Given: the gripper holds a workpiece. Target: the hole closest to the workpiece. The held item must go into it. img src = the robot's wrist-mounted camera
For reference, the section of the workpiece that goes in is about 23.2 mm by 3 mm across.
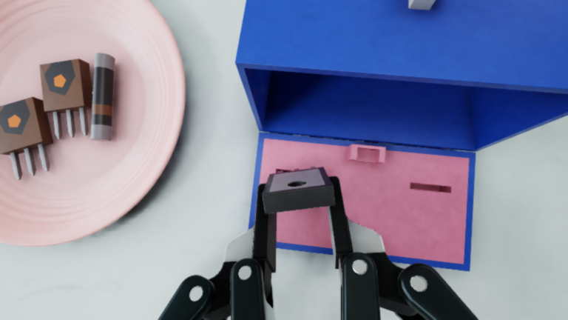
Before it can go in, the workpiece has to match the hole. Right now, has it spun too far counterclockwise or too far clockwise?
counterclockwise
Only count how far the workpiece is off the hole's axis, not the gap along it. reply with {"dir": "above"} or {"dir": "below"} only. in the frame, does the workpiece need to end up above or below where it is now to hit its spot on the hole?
{"dir": "below"}
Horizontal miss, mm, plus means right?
1.2 mm
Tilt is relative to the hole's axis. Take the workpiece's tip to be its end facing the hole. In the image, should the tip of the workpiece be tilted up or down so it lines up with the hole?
down
